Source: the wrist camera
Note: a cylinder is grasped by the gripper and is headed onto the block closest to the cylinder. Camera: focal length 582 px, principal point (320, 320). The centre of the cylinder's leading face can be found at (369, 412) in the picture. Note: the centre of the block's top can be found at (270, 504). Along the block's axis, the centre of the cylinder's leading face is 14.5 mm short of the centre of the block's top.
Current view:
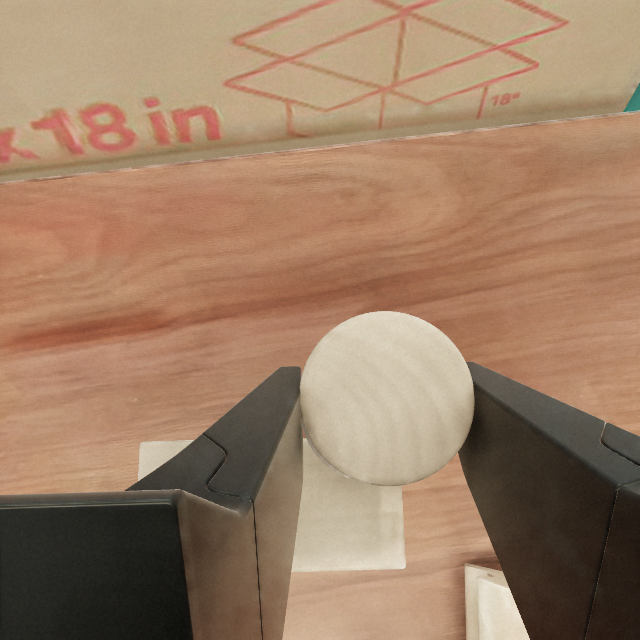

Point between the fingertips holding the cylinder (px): (369, 390)
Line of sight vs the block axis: 6°
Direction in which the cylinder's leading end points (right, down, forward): [-0.02, 0.23, 0.97]
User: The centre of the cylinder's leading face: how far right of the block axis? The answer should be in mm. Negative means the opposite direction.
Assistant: +21
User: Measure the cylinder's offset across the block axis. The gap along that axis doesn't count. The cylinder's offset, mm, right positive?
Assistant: 21 mm
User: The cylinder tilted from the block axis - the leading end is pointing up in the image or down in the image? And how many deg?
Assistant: 0°
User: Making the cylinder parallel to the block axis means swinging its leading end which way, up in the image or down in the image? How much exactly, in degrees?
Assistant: 0°
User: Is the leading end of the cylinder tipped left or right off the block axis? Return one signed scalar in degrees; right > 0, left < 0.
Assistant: 0
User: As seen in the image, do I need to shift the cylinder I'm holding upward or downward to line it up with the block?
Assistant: downward
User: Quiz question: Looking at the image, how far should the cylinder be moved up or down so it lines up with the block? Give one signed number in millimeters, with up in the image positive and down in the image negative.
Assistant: -20 mm
